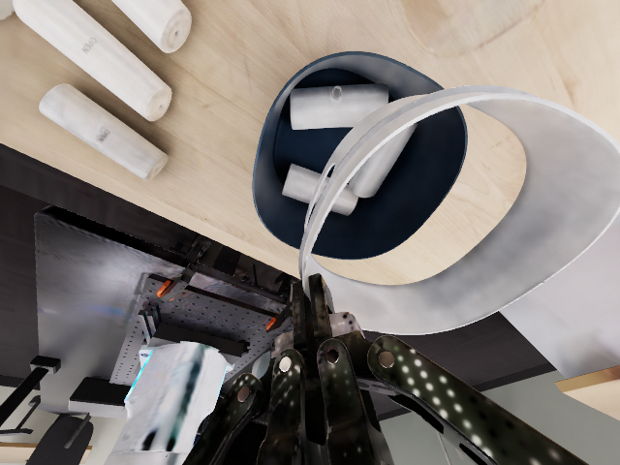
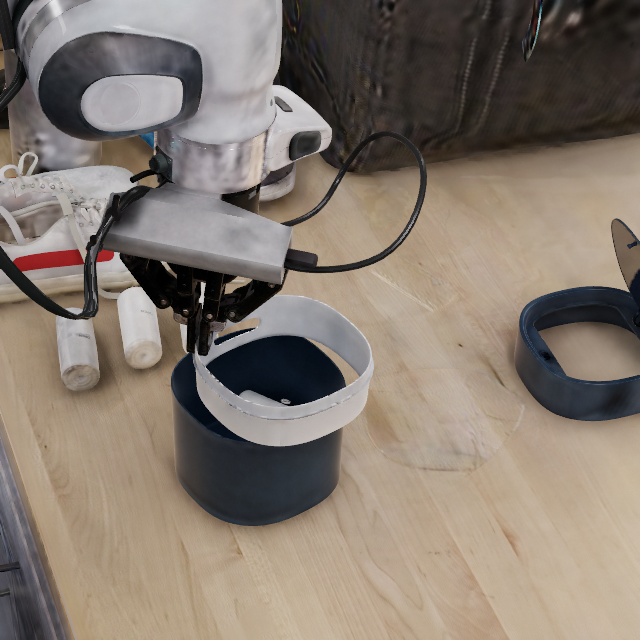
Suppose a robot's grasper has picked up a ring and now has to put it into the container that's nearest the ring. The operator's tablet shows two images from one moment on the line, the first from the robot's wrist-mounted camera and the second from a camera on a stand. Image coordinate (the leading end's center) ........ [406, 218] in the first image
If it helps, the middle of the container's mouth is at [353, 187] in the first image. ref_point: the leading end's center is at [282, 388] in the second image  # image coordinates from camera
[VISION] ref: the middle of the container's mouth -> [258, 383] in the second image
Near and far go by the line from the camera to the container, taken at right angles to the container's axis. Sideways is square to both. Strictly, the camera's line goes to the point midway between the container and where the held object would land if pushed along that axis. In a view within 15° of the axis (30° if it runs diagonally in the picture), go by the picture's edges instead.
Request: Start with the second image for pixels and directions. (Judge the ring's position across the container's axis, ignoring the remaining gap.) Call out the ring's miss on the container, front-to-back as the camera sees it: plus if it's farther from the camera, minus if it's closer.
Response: -28.5 mm
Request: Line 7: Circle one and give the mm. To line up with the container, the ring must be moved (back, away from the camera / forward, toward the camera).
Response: Back, away from the camera, 28.5 mm
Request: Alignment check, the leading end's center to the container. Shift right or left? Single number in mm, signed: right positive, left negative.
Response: -19.3
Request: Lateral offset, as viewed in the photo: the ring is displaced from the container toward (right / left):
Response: Right
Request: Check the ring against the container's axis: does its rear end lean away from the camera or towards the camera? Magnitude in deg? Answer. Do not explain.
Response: away, 1 deg
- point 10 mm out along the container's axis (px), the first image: [356, 194]
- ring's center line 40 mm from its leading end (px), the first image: [441, 262]
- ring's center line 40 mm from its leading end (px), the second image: [283, 350]
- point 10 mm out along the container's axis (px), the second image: [258, 374]
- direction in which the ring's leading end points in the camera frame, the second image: [-0.05, 0.78, 0.63]
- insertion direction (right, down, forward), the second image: [-0.03, 0.77, 0.64]
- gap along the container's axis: 20.4 mm
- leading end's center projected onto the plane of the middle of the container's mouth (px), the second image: [281, 407]
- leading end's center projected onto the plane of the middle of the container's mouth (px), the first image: [394, 203]
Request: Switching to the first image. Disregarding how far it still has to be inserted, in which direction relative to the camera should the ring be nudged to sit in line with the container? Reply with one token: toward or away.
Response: toward
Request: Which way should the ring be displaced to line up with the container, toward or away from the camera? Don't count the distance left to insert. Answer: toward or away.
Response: toward
